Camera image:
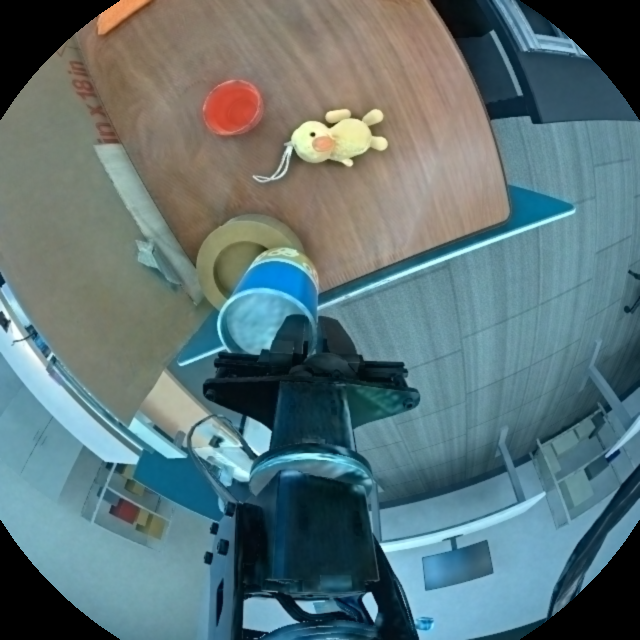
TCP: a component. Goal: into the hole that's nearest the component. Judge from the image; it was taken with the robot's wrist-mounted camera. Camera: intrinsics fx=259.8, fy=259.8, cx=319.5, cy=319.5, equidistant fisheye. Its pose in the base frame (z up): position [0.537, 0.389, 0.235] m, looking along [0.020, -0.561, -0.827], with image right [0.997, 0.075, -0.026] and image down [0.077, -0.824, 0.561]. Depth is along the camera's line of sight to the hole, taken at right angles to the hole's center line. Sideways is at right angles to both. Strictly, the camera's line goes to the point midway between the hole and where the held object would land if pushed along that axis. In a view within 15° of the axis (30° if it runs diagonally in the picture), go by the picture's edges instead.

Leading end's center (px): (283, 281)
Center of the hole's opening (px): (247, 276)
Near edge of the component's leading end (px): (299, 251)
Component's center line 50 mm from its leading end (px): (273, 311)
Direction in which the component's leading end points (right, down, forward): [0.02, -0.56, 0.83]
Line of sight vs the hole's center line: 30°
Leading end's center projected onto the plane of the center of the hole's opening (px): (283, 279)
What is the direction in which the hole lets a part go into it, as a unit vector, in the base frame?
[0.00, 0.00, -1.00]
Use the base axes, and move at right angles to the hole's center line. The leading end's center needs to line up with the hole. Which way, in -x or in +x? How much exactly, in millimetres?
-x, 33 mm
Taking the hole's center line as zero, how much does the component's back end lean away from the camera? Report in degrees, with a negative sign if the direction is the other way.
0
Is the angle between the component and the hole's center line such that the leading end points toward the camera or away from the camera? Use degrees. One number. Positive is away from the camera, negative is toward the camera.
0
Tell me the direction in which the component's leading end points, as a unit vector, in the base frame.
[-0.01, -0.01, -1.00]
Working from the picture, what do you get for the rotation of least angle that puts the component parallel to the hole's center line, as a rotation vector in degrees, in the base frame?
[0, 0, 0]
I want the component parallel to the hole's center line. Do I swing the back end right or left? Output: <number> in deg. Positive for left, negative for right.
0
